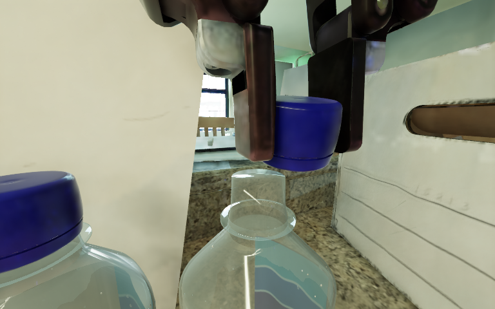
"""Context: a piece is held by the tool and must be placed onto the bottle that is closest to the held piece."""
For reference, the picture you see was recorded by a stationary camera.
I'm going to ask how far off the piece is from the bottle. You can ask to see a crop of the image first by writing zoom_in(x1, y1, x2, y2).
zoom_in(210, 60, 430, 280)
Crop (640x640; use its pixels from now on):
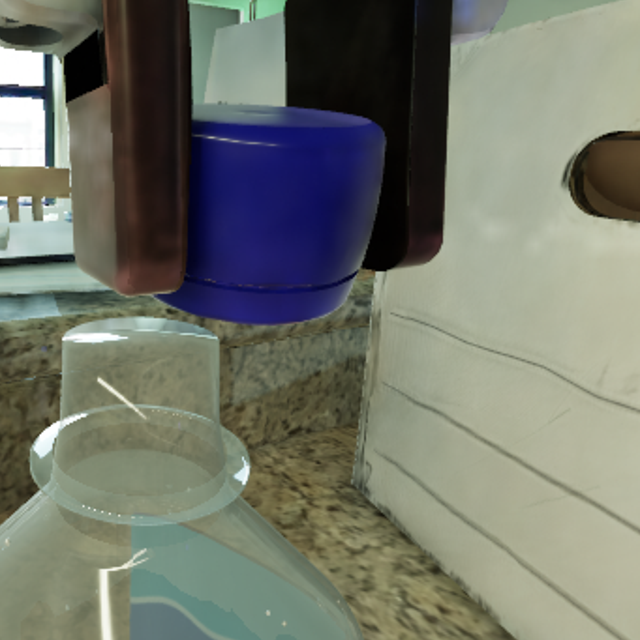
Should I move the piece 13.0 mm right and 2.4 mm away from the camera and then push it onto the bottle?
Not yet. That move goes the wrong way. Swing the piece's tail end 3° left and 11° away from the camera, pivoting on its lower end. Shift the piece 13.0 mm left and 2.4 mm away from the camera. Then slide it straight on.
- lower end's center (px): (235, 278)
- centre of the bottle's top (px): (140, 336)
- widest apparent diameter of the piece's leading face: 219 px
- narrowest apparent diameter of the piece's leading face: 80 px
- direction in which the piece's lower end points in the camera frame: [-0.03, 0.92, 0.38]
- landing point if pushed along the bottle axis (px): (232, 345)
